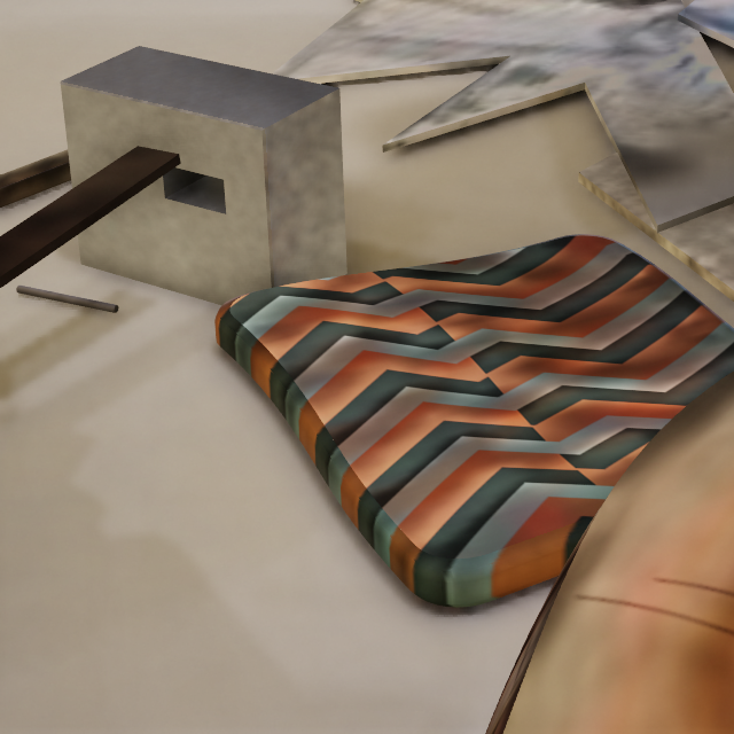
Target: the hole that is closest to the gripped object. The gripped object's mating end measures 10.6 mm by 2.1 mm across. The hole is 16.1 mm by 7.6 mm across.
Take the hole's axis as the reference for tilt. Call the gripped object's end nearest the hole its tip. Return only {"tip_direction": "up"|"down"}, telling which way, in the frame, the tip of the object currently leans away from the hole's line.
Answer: {"tip_direction": "up"}
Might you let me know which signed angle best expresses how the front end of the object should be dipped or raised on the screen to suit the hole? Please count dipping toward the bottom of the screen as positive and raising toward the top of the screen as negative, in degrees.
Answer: +5°
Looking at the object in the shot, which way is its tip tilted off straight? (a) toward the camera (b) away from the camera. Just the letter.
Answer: a
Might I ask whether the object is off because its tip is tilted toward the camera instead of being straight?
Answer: Yes
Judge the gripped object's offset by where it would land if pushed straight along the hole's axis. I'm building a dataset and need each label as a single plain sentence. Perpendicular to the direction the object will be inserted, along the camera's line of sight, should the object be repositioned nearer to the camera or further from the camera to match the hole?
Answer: It should be repositioned further from the camera.
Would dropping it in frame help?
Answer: Yes
